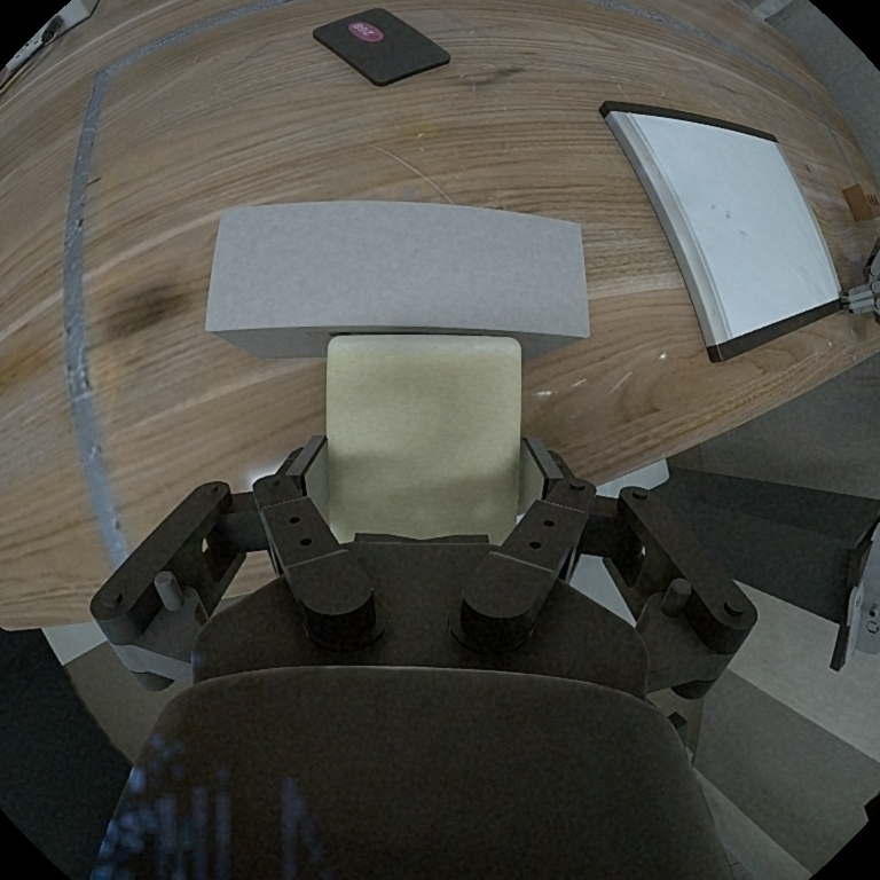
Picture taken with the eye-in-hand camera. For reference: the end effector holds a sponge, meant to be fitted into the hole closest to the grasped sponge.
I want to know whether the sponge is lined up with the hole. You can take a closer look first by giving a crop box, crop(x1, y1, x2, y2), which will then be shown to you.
crop(260, 220, 610, 570)
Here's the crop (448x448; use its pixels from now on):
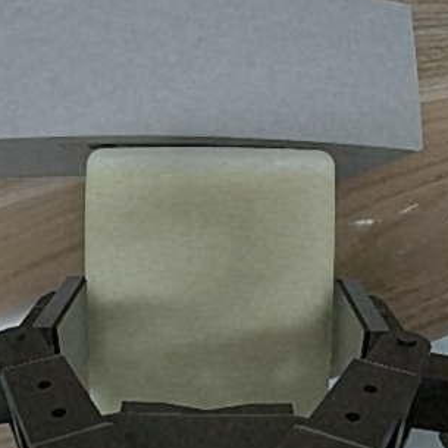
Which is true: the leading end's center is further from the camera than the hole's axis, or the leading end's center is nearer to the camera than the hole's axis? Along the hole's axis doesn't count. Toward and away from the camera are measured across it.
Nearer
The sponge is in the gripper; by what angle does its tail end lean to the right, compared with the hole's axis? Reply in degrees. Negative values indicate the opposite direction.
-1
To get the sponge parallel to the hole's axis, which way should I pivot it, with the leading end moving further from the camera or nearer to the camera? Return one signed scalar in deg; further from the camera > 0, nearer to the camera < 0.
1
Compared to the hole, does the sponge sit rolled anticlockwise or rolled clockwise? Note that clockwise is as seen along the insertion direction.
Anticlockwise
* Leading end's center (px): (215,150)
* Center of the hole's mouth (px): (213,152)
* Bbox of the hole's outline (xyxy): [87, 143, 328, 162]
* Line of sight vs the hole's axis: 78°
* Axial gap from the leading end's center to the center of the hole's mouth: 1 mm
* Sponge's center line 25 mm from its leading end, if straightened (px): (215,232)
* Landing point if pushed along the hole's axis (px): (215,146)
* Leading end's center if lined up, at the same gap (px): (213,155)
